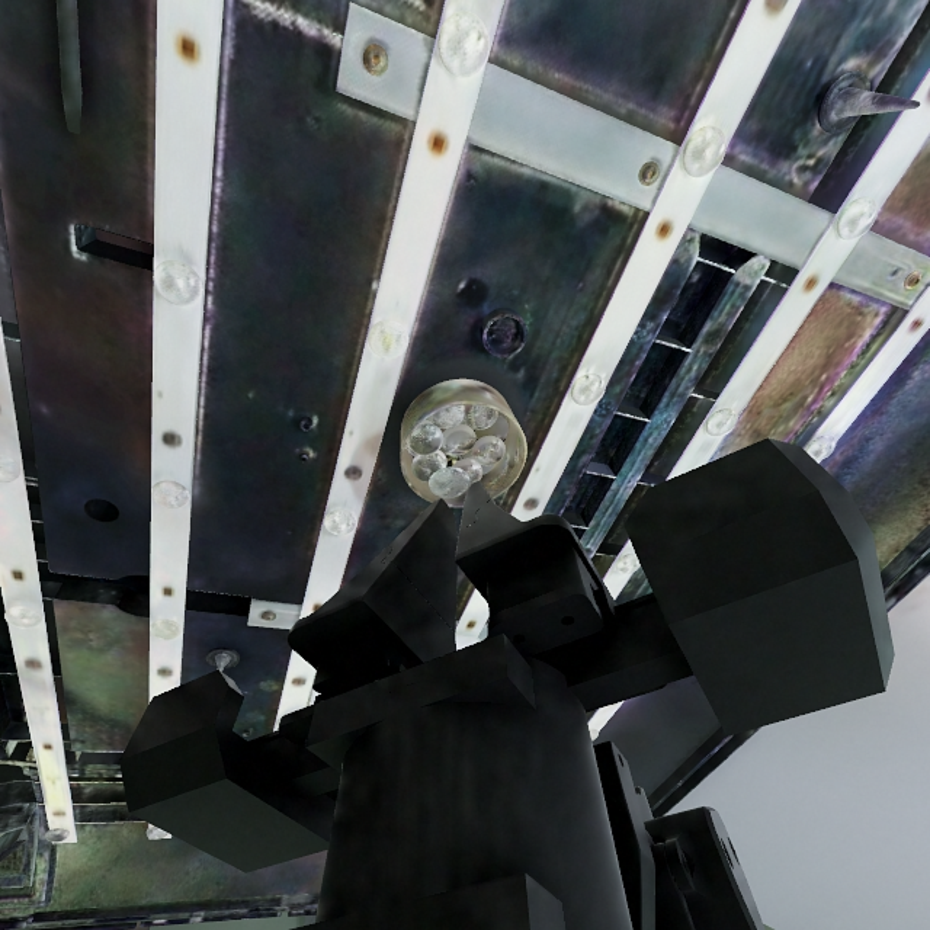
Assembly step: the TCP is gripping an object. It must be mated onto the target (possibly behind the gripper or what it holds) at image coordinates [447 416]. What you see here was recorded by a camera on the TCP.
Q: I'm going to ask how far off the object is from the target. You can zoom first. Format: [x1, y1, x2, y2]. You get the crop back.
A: [380, 370, 550, 540]
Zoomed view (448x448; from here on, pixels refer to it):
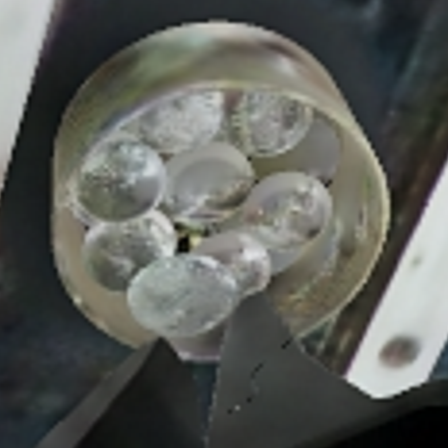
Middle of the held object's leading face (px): (181,290)
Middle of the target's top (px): (178,121)
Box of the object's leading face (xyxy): [127, 253, 236, 326]
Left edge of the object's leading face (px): (127,300)
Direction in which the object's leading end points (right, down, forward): [-0.13, -0.72, 0.68]
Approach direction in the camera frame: [-0.14, -0.57, 0.81]
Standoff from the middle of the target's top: 33.3 mm
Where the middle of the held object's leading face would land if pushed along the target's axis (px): (157,169)
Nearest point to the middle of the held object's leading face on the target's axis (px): (206,239)
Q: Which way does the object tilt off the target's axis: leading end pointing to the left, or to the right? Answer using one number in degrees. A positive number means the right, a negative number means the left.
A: 2
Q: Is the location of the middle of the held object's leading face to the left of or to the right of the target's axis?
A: Left
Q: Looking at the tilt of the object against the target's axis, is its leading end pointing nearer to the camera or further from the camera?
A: Nearer
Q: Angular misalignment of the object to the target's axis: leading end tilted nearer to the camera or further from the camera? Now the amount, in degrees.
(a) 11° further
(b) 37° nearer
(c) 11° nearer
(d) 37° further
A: c
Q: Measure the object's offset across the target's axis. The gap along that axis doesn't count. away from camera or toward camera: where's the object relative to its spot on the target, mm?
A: away from camera, 8.1 mm
